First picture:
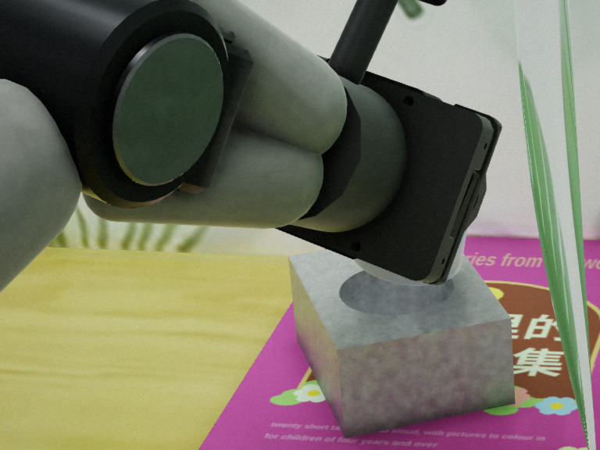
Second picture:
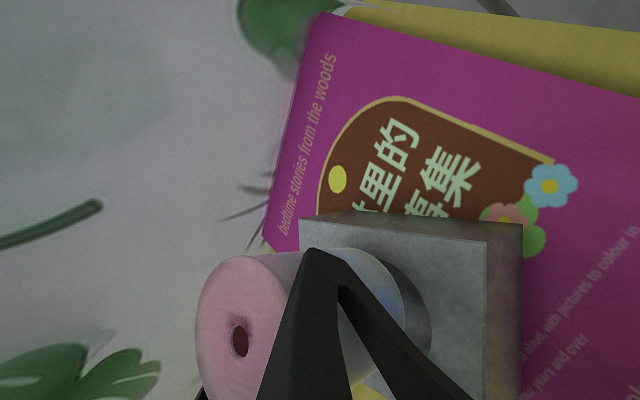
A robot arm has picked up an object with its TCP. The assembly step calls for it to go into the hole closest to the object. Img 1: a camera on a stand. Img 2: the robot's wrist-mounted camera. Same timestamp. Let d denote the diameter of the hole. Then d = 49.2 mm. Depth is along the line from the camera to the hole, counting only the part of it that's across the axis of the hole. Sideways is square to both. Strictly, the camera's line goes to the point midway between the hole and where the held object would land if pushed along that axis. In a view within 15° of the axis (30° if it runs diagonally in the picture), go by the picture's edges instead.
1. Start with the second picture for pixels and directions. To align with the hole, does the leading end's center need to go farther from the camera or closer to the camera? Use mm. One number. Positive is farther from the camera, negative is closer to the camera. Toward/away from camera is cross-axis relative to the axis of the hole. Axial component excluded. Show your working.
The second picture: leading end at (350, 307), hole at (377, 314)
The first picture: leading end at (404, 257), hole at (396, 288)
Let g be the gap along the axis, d the offset away from the second picture's camera, and s the offset downward in the second picture
s ≈ -7.4 mm
In the second picture it looks 8.2 mm out along the axis: 0.69 g + 0.72 d + 0.03 s = 8.2
In the first picture it looks 4.5 mm across the axis (right is positive): -0.76 d - 0.65 s = 4.5
Solving: g = 11.8 mm, d = 0.4 mm
Final answer: -0.4
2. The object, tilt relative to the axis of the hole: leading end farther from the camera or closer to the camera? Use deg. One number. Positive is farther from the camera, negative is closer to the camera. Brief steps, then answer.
If it were straight, the object would be seen about 48° from end-on
It's seen about 36° from end-on
Its tail end leans 48 - 36 = 12° closer to the camera, so its leading end points farther from the camera
Final answer: 12
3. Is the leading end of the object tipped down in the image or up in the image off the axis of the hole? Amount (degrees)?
Down, 4°
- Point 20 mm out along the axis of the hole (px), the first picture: (393, 246)
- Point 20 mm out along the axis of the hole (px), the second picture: (345, 332)
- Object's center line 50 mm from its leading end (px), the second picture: (253, 337)
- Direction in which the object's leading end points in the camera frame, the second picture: [0.63, 0.09, 0.77]
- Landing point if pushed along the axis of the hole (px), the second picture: (368, 298)
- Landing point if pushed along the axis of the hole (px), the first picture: (406, 282)
